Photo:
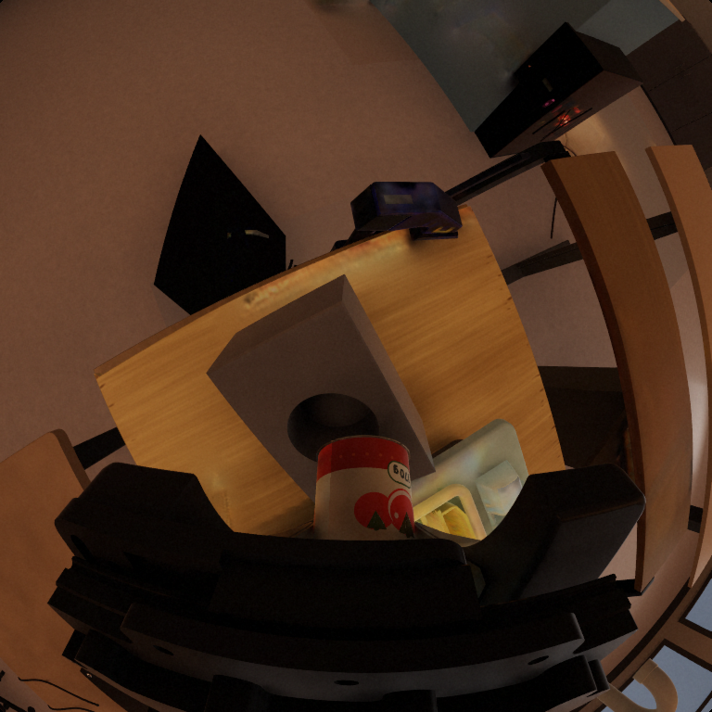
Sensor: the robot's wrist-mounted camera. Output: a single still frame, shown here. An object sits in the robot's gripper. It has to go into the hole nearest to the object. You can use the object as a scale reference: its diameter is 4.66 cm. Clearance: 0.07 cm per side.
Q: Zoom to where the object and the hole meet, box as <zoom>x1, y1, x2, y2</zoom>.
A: <zoom>210, 330, 500, 620</zoom>
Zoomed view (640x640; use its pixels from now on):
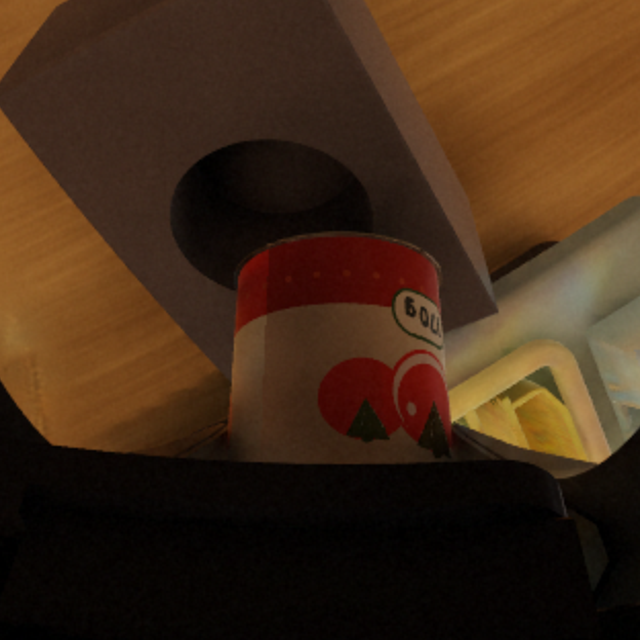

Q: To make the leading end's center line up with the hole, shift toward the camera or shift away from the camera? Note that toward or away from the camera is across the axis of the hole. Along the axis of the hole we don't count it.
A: Toward

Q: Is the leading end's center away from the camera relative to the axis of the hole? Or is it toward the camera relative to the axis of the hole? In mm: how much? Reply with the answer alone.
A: 5.6 mm away

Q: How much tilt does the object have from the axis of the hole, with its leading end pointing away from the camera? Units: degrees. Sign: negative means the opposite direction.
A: -19

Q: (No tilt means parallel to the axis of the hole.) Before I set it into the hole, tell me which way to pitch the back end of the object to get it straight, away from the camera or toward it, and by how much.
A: Toward the camera by 19°
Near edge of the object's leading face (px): (343, 231)
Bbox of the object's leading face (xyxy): [234, 231, 441, 325]
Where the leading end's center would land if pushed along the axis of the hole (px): (336, 244)
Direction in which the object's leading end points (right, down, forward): [0.00, -0.72, 0.70]
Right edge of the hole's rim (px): (373, 226)
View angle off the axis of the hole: 39 degrees

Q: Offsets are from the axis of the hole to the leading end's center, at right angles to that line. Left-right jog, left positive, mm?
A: 15.5 mm

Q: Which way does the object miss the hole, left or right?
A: right
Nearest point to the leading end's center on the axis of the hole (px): (268, 264)
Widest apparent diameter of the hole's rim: 204 px
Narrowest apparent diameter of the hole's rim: 157 px
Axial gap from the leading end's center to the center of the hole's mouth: 14.0 mm

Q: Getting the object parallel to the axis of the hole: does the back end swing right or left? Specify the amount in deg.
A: 0 degrees
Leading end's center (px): (337, 284)
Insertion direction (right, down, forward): [-0.01, -0.44, 0.90]
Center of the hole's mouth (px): (271, 225)
